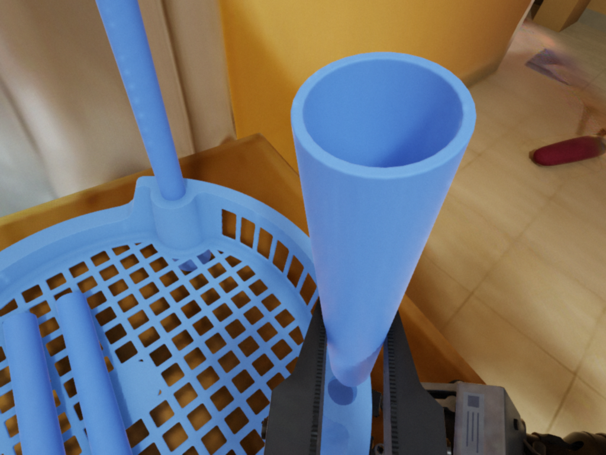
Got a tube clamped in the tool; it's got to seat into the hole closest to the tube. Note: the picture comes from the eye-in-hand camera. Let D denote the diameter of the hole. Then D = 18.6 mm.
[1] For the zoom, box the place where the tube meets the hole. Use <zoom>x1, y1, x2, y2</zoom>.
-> <zoom>290, 300, 420, 430</zoom>
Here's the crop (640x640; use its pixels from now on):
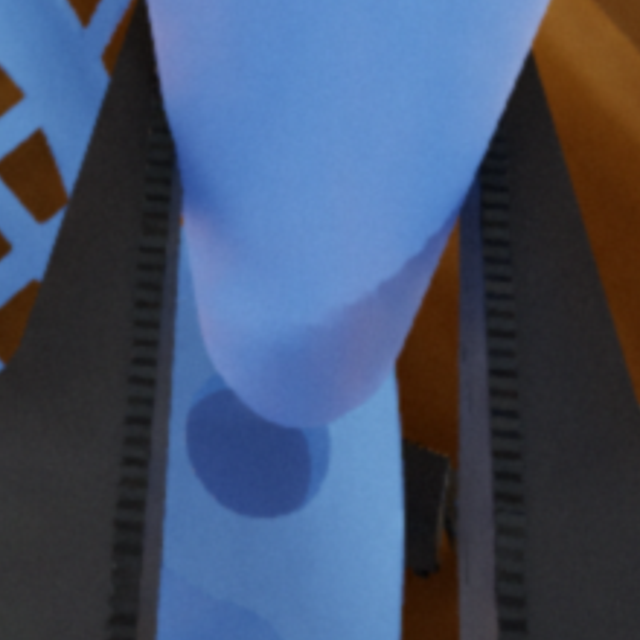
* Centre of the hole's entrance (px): (257, 438)
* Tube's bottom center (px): (297, 343)
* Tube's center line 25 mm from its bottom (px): (301, 302)
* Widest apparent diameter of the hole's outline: 159 px
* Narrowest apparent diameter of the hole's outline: 141 px
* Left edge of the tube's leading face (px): (218, 344)
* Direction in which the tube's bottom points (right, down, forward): [0.10, 0.51, 0.85]
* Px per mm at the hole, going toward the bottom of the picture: 8.3
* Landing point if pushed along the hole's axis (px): (247, 420)

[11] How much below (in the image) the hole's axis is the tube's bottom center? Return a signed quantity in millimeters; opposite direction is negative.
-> -2.2

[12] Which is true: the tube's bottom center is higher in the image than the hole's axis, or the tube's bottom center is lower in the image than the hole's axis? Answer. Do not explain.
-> Higher

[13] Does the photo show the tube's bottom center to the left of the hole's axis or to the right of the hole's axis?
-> Left

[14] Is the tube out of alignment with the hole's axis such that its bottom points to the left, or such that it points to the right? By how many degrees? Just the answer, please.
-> 10° right

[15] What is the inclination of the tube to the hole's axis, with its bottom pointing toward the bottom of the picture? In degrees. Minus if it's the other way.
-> -7

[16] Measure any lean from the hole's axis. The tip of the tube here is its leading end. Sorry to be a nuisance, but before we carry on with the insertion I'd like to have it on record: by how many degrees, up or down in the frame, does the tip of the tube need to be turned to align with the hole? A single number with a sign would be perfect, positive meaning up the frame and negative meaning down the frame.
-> -7°
